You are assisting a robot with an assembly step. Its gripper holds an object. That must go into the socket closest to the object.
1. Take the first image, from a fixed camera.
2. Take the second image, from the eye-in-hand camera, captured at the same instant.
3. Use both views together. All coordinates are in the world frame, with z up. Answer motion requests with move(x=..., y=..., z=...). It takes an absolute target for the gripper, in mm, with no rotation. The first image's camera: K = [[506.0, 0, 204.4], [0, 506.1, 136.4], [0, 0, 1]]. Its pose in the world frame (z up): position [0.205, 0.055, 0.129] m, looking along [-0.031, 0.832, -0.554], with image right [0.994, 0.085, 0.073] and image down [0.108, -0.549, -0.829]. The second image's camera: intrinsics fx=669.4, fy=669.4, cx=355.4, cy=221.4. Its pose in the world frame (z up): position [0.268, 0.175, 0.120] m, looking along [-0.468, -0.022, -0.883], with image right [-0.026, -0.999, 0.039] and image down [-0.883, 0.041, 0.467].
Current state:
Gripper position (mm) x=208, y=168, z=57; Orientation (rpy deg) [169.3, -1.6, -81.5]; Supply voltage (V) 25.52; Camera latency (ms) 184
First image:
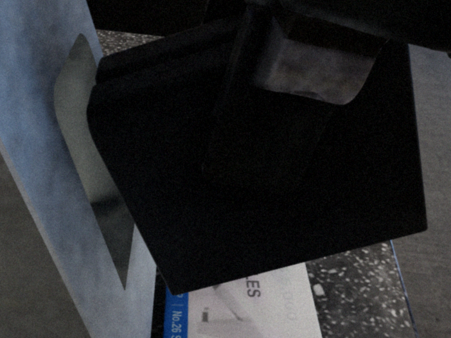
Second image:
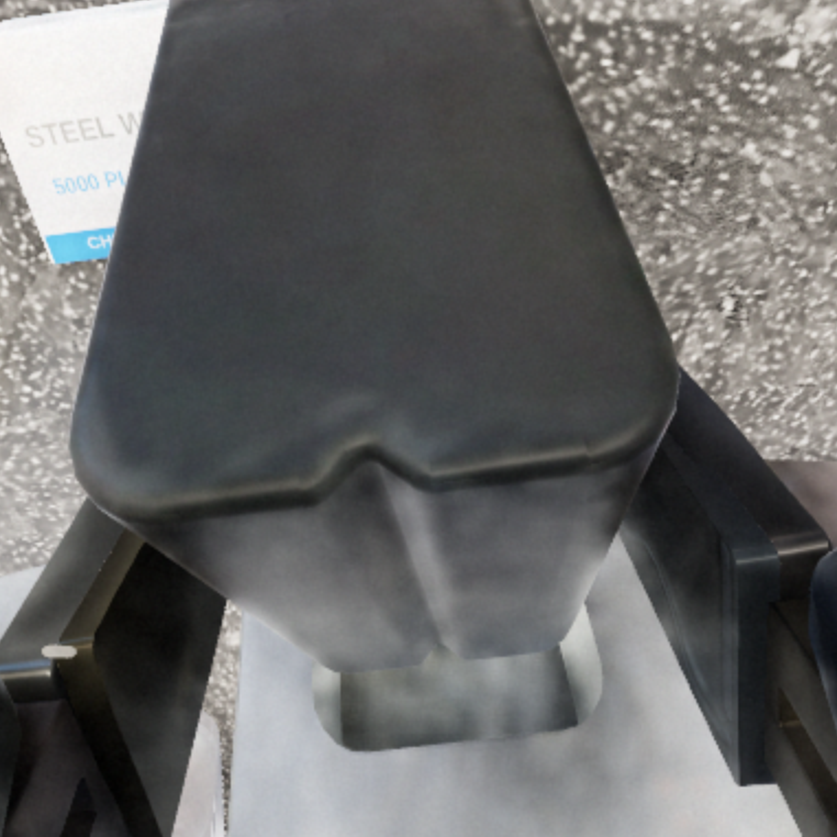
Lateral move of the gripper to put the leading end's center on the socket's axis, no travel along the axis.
move(x=206, y=167, z=64)
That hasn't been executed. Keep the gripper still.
move(x=208, y=168, z=57)
